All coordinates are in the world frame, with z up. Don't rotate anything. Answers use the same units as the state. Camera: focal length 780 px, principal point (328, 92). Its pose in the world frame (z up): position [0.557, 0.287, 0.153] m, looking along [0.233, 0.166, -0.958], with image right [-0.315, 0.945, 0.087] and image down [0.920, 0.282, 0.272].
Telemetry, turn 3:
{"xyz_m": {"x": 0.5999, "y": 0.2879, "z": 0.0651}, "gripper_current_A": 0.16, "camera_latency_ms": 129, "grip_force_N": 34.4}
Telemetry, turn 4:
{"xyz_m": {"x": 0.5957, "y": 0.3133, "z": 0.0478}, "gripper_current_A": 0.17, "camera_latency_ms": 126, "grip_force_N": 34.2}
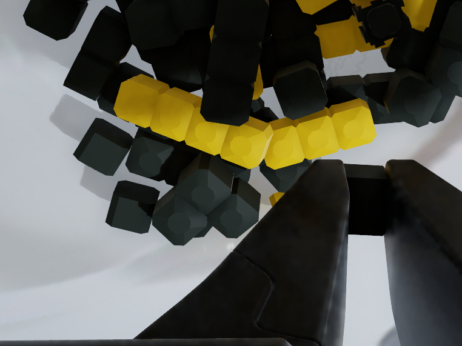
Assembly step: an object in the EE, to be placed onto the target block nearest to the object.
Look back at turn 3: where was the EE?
{"x": 0.5999, "y": 0.2879, "z": 0.0651}

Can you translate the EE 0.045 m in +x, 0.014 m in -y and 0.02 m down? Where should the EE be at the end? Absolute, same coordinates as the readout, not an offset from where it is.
{"x": 0.6407, "y": 0.2993, "z": 0.0278}
